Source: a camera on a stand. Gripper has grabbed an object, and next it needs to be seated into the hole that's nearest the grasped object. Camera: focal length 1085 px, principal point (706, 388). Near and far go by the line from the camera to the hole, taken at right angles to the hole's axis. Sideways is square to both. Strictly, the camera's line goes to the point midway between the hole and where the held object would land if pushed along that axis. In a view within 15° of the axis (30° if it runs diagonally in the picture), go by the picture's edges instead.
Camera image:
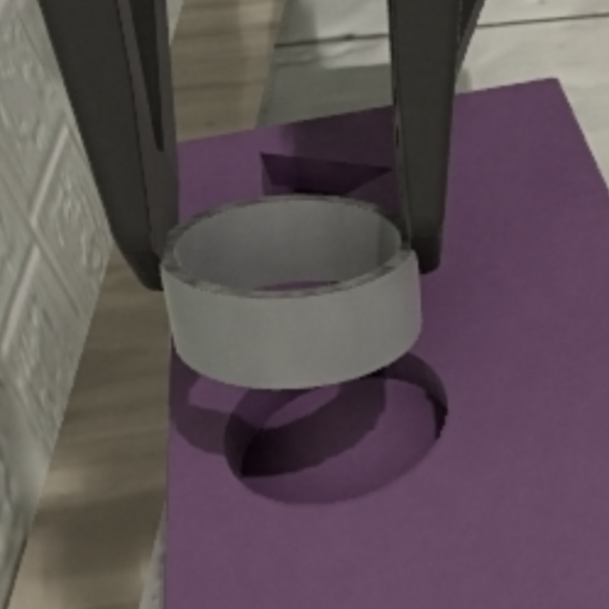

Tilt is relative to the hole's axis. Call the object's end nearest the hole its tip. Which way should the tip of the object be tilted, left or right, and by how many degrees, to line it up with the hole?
Right, 11 degrees

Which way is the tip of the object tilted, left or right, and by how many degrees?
Left, 11 degrees

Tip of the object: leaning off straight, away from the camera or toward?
Toward

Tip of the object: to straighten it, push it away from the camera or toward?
Away

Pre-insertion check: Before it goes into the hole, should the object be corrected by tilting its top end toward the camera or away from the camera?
Its top end should be tilted 10° toward the camera.
